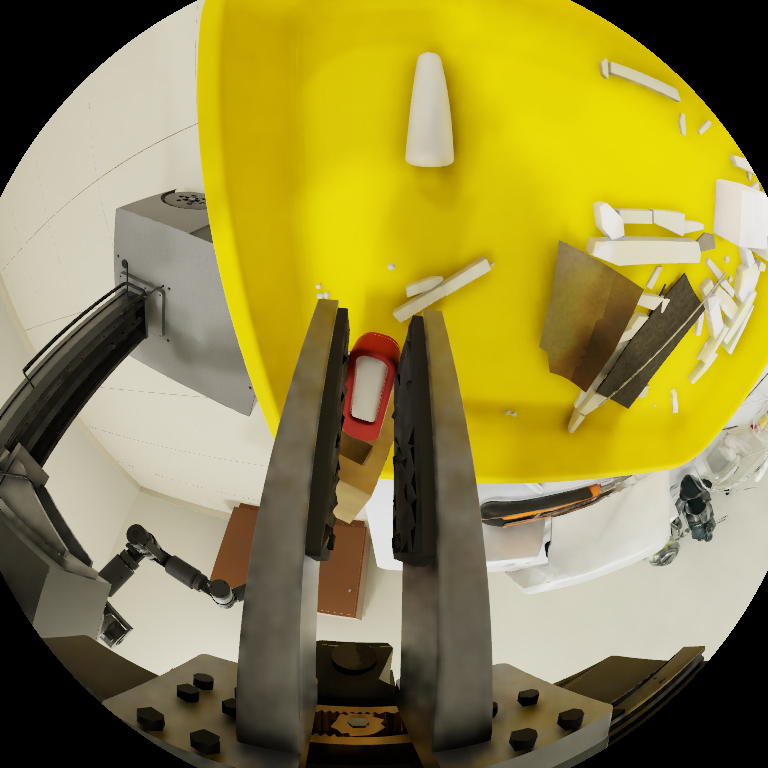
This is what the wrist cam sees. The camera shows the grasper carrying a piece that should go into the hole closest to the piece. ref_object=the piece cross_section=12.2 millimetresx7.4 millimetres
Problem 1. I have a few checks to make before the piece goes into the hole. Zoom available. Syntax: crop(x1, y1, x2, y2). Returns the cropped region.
crop(270, 300, 490, 520)
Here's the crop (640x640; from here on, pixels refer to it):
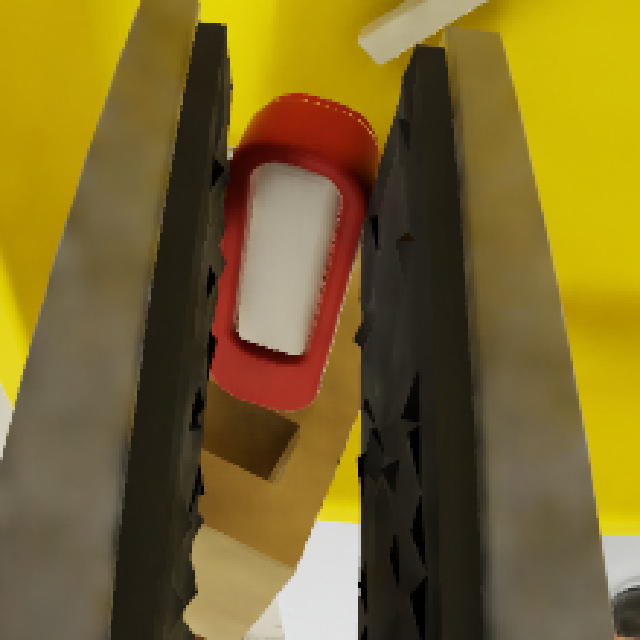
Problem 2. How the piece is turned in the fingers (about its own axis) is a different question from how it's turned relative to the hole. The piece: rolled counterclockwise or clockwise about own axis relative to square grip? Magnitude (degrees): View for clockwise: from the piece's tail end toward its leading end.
Clockwise, 13.6°
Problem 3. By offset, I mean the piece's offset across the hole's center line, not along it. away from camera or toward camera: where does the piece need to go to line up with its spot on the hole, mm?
away from camera, 1.9 mm
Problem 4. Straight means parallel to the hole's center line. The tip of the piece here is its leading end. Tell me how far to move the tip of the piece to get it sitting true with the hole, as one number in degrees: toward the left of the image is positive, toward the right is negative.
8.5°
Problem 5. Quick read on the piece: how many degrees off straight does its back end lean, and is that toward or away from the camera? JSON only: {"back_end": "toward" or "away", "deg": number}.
{"back_end": "toward", "deg": 8.4}
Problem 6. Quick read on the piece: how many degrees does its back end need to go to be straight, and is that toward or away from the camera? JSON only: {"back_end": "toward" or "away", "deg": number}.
{"back_end": "away", "deg": 8.4}
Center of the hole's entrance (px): (238, 429)
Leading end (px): (266, 380)
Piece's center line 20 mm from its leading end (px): (287, 269)
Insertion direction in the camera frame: [-0.34, 0.68, 0.65]
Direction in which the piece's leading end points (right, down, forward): [-0.16, 0.65, 0.74]
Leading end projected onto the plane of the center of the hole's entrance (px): (236, 442)
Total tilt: 12.0°
